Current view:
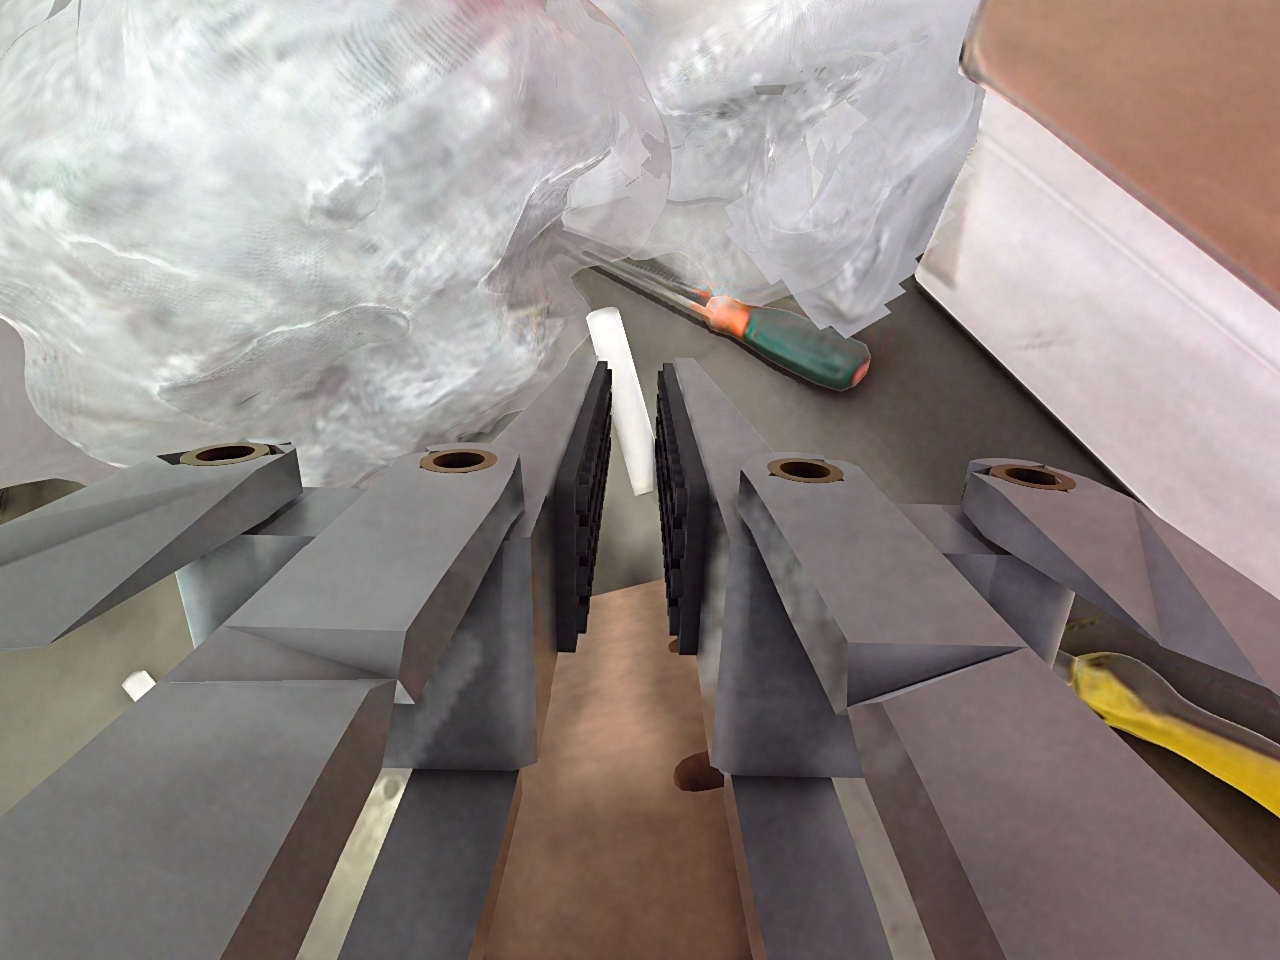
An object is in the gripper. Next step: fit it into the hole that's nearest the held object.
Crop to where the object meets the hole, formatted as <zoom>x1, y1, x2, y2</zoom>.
<zoom>480, 300, 860, 680</zoom>
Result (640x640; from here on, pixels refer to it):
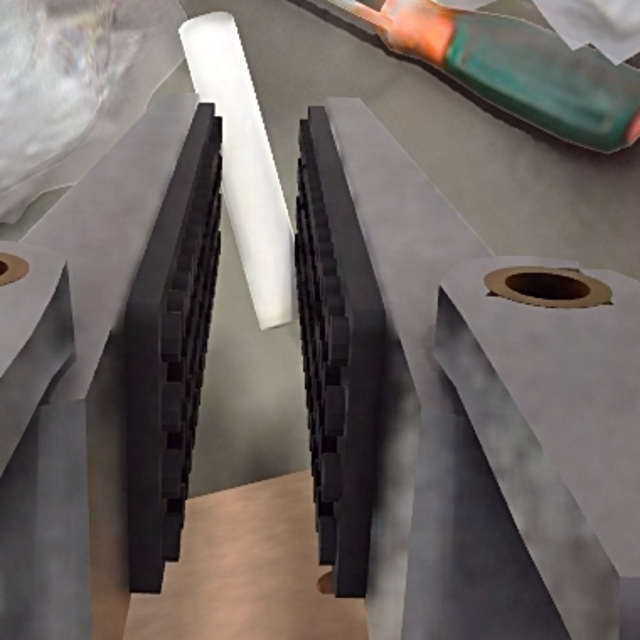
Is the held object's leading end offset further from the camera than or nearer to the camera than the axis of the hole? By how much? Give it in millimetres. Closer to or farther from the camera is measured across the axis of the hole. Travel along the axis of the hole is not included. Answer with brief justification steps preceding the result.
Leading end at (288, 324), hole at (355, 576)
Gap along the axis ≈ 35.4 mm
Pushed straight in, it lands at (356, 587)
Its miss has a component of 10.4 px nearer to the camera
Scale that way ≈ 2.74 px/mm
Offset = 10.4 / 2.74 = 3.8 mm
Answer: Nearer, 3.8 mm
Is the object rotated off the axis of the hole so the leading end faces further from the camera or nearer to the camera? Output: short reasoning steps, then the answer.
If it were straight, the object would be seen about 84° from end-on
It's seen about 92° from end-on
Its rear end leans 92 - 84 = 8° further from the camera, so its leading end points nearer to the camera
Answer: Nearer
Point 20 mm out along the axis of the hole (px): (318, 433)
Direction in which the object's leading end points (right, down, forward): [0.26, 0.96, -0.05]
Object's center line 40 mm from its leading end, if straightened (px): (207, 12)
